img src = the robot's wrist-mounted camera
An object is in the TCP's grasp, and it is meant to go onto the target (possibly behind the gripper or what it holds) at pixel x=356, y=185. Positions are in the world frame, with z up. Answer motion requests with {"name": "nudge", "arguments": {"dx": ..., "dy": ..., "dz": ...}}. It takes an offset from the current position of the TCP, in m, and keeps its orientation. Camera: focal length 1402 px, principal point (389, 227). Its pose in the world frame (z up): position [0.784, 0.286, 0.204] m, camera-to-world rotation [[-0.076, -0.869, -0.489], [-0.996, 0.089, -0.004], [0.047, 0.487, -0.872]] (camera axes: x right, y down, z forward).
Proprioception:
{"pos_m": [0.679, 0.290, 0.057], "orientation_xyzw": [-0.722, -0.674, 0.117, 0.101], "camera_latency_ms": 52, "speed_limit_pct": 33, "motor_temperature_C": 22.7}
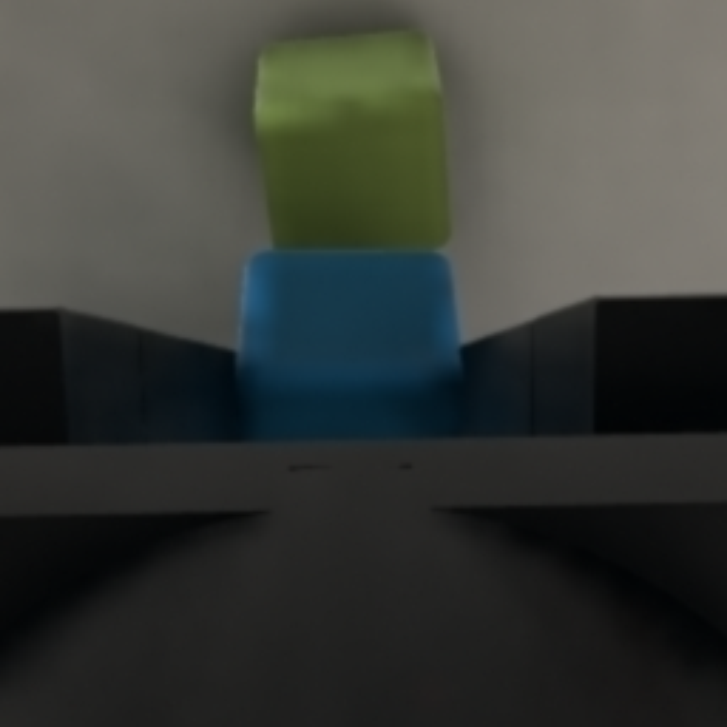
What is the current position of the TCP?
[0.679, 0.290, 0.057]

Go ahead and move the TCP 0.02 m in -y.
{"name": "nudge", "arguments": {"dx": 0.000, "dy": -0.020, "dz": 0.000}}
